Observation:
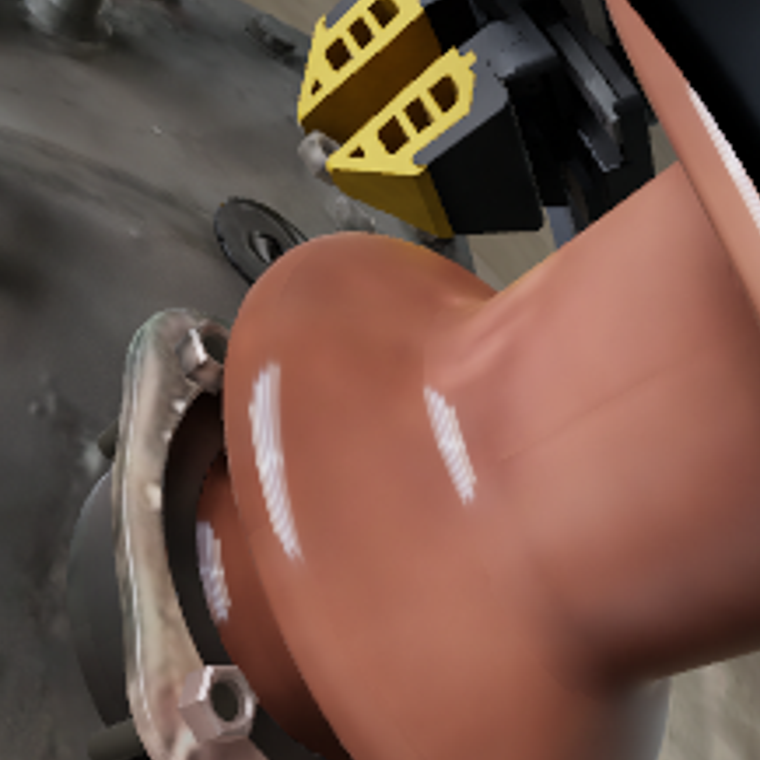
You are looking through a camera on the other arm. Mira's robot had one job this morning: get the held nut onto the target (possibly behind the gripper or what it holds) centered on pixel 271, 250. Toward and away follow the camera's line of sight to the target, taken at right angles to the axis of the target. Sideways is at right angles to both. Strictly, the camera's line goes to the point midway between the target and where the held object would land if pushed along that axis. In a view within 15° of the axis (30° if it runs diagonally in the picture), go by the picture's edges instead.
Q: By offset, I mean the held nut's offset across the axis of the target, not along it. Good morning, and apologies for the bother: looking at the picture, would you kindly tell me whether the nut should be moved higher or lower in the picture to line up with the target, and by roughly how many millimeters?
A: Lower, by 8.5 mm

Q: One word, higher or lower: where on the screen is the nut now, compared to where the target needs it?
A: higher

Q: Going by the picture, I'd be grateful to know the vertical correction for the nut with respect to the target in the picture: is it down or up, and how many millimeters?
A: Down, 8.5 mm

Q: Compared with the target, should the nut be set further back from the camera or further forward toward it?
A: Further forward

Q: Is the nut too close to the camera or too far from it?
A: Too far

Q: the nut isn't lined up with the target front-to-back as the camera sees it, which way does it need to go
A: forward, toward the camera
